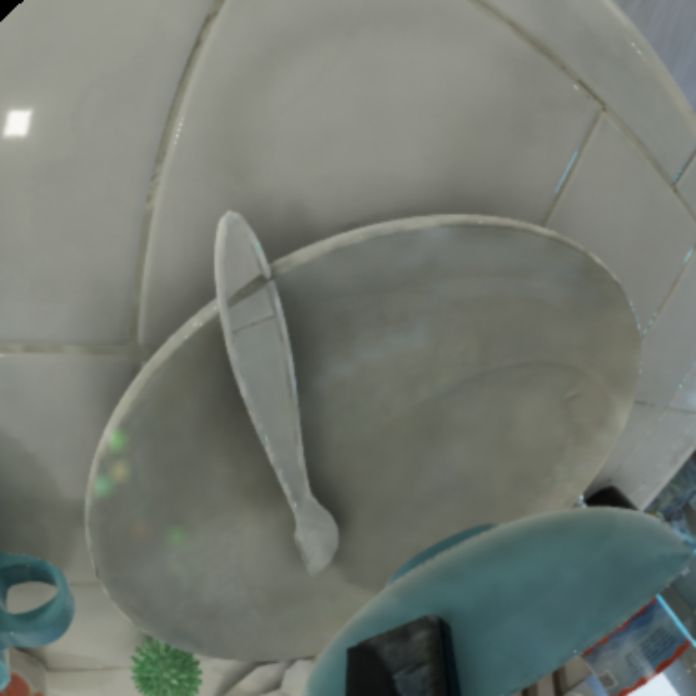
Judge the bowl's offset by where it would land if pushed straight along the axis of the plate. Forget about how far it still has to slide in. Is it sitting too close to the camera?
No
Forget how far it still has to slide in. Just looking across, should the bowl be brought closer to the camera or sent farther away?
closer
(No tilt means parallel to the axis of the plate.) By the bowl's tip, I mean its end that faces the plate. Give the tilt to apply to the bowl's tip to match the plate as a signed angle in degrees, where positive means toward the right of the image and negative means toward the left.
-2.2°
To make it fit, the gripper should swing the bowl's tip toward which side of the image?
Left
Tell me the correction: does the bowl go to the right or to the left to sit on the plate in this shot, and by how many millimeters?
To the left, 3 millimeters
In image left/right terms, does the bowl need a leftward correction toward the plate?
Yes
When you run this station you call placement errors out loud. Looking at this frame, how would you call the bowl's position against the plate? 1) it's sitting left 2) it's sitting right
2
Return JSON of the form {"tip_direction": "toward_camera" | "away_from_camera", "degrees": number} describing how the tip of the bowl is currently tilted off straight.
{"tip_direction": "toward_camera", "degrees": 4.8}
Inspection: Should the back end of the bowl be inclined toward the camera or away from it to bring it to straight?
The back end should be inclined 4.8° toward the camera.
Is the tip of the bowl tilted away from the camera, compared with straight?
No
